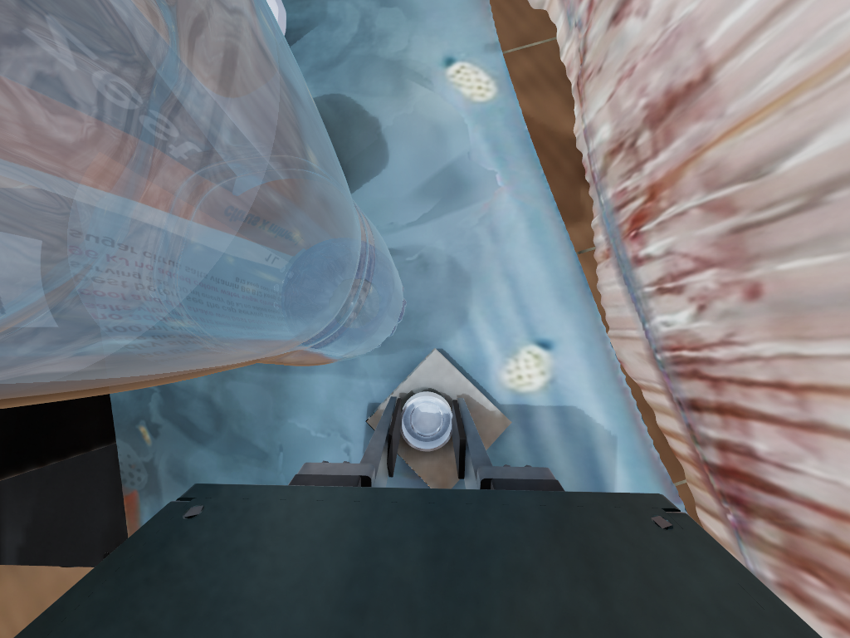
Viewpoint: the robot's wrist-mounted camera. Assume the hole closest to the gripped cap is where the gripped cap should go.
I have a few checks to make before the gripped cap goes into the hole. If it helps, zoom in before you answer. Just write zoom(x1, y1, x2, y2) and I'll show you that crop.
zoom(370, 350, 480, 460)
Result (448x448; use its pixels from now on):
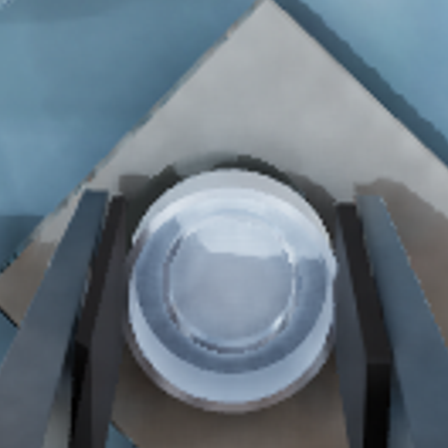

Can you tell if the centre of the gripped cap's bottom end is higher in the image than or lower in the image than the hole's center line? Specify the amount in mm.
1 mm lower

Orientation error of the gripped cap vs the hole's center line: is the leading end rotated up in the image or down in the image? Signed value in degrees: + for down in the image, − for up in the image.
-4

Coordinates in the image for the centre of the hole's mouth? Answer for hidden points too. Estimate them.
(221, 259)

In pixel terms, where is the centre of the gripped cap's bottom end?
(231, 272)

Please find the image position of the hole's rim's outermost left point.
(114, 259)

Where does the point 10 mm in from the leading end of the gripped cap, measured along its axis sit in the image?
(230, 294)

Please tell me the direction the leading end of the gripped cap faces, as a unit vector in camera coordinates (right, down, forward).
[0.01, 0.03, 1.00]

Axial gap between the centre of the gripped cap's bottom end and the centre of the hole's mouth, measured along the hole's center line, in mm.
Unclear when looking along the axis: probably 0 to 12 mm. A side view would help.

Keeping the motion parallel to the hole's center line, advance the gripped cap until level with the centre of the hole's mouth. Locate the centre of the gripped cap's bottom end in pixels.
(231, 263)
